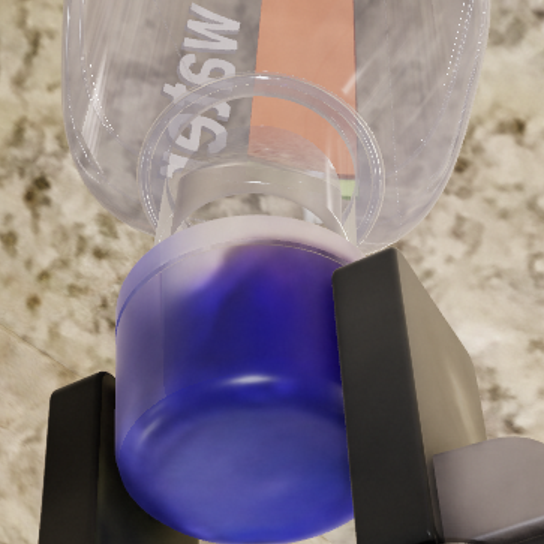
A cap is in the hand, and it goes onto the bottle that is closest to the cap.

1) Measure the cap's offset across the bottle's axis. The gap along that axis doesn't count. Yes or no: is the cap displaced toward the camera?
Yes
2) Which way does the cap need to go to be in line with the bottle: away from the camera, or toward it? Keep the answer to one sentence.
It needs to go away from the camera.
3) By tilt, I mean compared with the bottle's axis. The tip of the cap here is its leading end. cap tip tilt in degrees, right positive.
-6
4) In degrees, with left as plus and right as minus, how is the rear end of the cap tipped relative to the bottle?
-6°
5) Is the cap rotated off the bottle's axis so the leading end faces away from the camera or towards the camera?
towards
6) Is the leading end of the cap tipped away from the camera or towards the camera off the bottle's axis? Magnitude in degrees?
towards, 9°
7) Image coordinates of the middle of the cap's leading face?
(251, 313)
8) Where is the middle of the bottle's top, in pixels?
(254, 268)
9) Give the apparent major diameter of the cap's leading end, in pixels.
270 px
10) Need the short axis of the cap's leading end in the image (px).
186 px
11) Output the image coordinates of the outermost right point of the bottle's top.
(357, 276)
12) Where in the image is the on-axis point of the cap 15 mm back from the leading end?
(257, 415)
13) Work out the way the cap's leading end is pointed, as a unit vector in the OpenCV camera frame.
[-0.04, -0.76, 0.65]
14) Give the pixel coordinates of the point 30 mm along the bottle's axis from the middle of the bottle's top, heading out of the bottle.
(241, 433)
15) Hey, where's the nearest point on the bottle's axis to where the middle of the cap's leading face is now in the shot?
(248, 334)
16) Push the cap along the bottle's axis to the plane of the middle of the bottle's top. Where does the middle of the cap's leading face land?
(256, 248)
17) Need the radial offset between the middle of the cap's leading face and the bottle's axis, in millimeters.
2.9 mm
